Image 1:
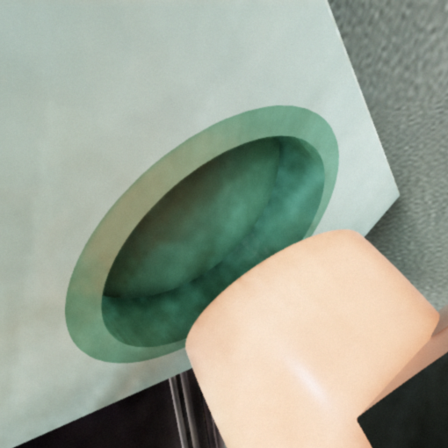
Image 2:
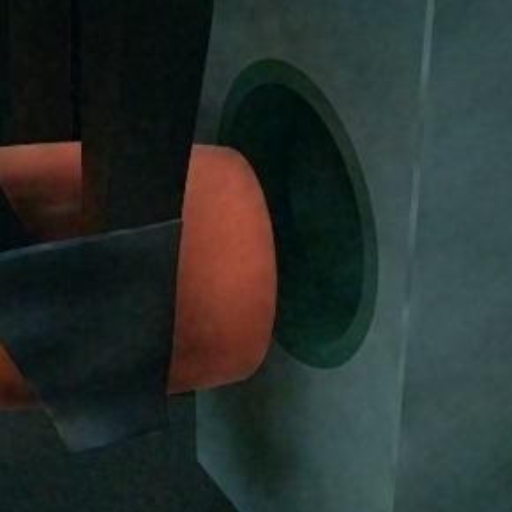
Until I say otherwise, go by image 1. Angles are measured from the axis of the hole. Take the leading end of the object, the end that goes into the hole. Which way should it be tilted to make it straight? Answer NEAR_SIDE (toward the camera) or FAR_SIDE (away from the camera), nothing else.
NEAR_SIDE

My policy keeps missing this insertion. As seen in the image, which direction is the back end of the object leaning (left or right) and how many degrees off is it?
Left, 10 degrees

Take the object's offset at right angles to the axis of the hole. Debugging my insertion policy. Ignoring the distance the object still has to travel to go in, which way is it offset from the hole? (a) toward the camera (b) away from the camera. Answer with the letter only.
b

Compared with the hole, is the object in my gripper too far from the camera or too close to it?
It's too far from the camera.

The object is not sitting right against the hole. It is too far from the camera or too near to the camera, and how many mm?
Too far from the camera, by 7.7 mm.
